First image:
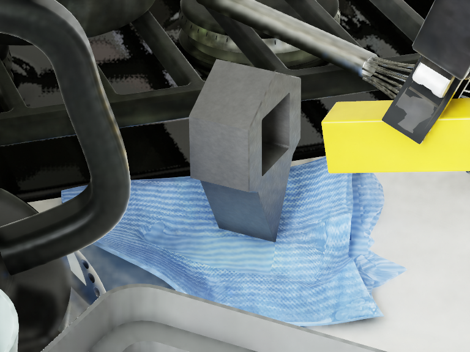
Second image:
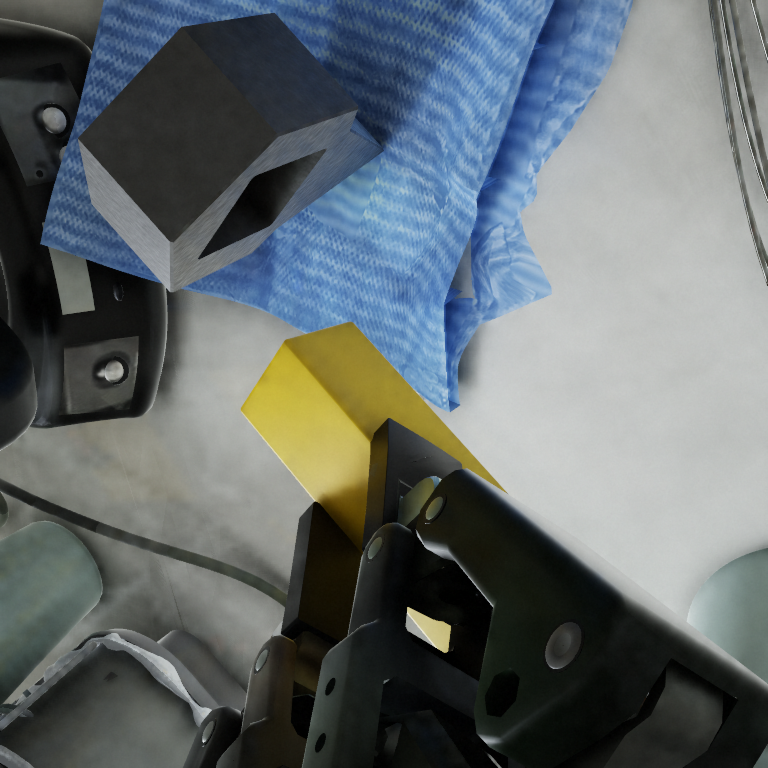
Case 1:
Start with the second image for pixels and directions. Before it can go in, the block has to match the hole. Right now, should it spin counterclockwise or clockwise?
counterclockwise
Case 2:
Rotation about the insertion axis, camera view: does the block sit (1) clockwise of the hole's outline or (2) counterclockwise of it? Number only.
1
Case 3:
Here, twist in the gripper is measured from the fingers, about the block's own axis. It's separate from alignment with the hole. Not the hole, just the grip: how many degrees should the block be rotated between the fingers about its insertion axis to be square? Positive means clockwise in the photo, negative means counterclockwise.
8°
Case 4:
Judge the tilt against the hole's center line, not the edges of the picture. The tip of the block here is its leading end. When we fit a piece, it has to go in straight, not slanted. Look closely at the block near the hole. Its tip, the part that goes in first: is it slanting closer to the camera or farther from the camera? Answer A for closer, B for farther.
B
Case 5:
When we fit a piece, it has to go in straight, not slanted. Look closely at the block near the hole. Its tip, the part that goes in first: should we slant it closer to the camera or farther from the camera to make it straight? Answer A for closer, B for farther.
A
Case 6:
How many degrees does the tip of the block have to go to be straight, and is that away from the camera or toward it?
14°, toward the camera
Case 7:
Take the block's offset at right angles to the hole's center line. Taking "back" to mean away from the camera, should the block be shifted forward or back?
back
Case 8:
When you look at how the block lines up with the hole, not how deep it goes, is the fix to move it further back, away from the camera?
Yes
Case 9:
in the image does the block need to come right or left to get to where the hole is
right
